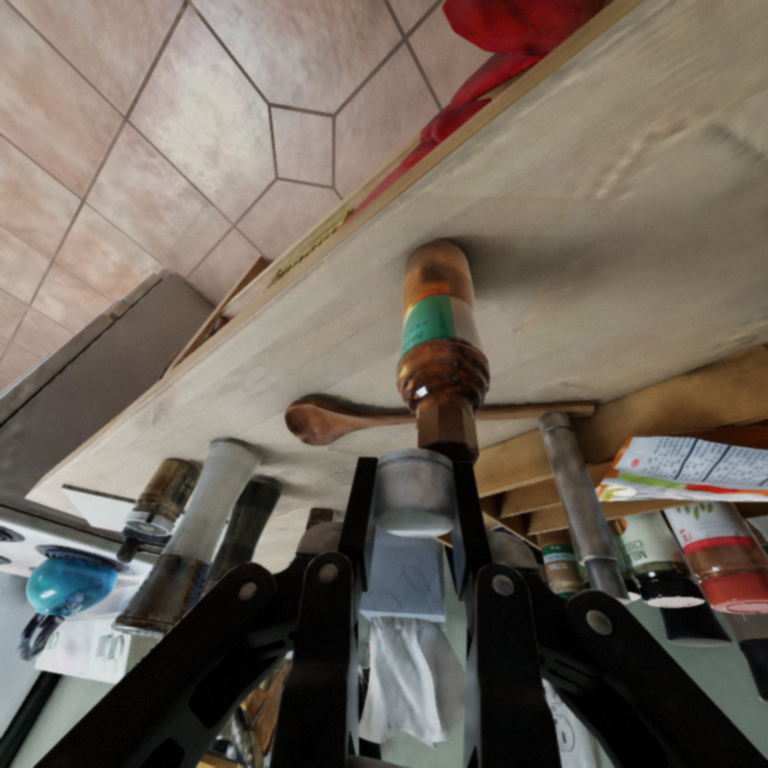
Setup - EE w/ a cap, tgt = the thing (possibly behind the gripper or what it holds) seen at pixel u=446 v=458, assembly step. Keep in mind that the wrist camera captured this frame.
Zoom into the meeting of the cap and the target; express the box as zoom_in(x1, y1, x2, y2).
zoom_in(330, 380, 530, 580)
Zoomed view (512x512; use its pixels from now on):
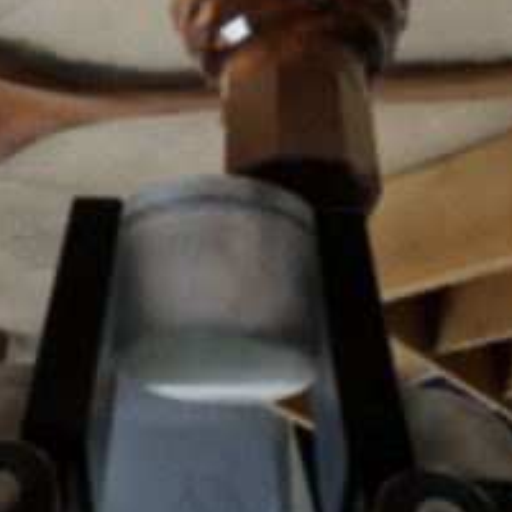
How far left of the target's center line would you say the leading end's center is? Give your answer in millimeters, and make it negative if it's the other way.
11.6
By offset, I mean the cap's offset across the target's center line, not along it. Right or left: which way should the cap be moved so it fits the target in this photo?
right
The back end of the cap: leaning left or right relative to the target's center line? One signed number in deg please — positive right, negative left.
0
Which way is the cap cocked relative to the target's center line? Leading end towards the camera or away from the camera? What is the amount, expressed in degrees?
1 degree towards
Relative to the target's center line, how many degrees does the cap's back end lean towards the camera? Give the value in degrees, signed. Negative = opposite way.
-1
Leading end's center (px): (217, 228)
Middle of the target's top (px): (297, 200)
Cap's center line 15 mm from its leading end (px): (214, 330)
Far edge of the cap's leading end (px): (220, 275)
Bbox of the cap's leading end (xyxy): [115, 172, 321, 275]
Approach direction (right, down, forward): [0.09, -0.72, 0.69]
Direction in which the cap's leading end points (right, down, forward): [0.08, -0.73, 0.68]
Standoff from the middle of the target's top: 5.0 mm
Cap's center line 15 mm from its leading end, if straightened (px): (214, 330)
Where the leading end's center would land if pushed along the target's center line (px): (217, 198)
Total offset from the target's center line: 11.6 mm
